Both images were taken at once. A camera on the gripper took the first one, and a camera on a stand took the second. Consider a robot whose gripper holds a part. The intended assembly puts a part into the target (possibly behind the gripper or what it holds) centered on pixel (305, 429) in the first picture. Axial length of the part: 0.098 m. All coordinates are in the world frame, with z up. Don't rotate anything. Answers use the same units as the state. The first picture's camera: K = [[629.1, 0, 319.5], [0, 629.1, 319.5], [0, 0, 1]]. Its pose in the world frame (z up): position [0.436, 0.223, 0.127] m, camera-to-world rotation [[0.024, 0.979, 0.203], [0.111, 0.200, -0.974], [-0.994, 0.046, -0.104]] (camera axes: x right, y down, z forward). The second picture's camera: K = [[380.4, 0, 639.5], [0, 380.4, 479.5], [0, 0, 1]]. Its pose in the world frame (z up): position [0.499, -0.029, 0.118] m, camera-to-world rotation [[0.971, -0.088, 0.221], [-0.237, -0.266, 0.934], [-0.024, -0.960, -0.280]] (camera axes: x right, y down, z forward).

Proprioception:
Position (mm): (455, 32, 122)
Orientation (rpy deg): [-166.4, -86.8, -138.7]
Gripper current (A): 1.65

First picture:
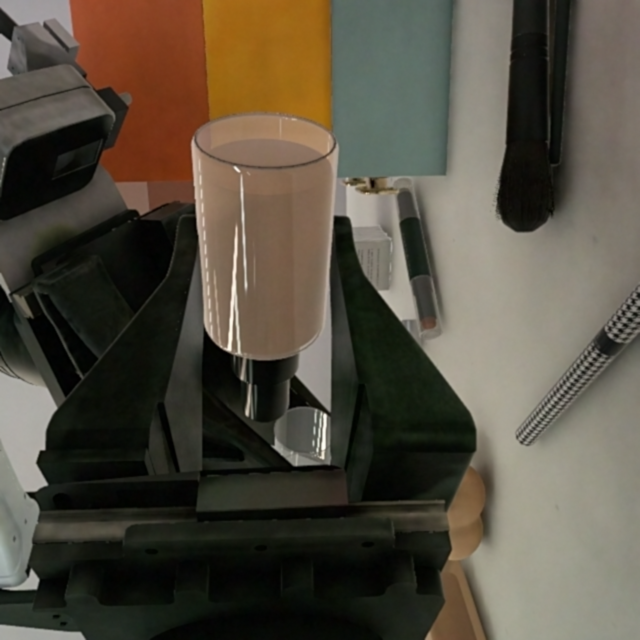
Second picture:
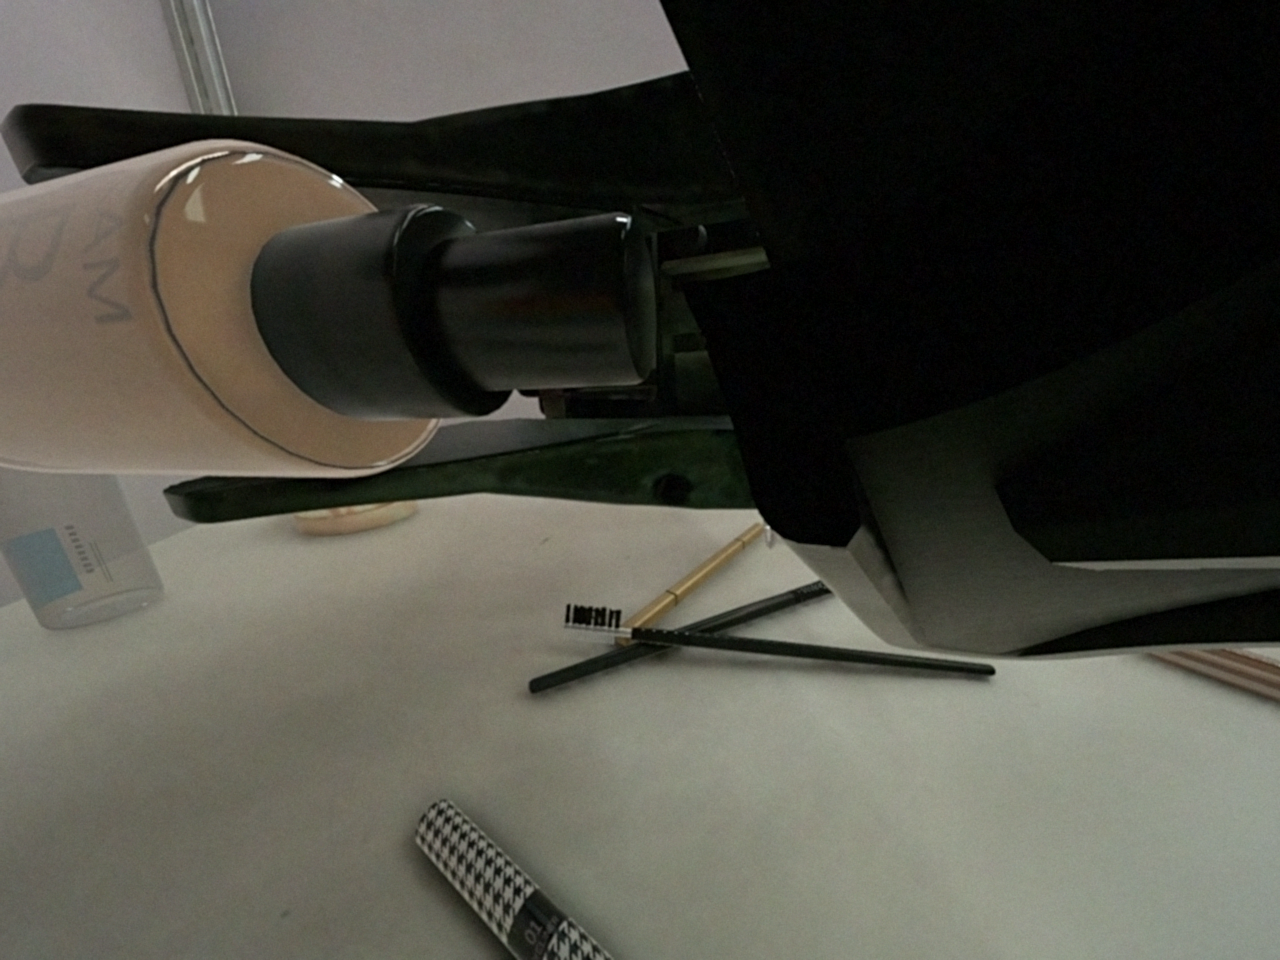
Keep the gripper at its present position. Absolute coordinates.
(455, 32, 122)
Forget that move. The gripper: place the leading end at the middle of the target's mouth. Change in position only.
(12, -6, -14)
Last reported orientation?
[-166.4, -86.8, -138.7]
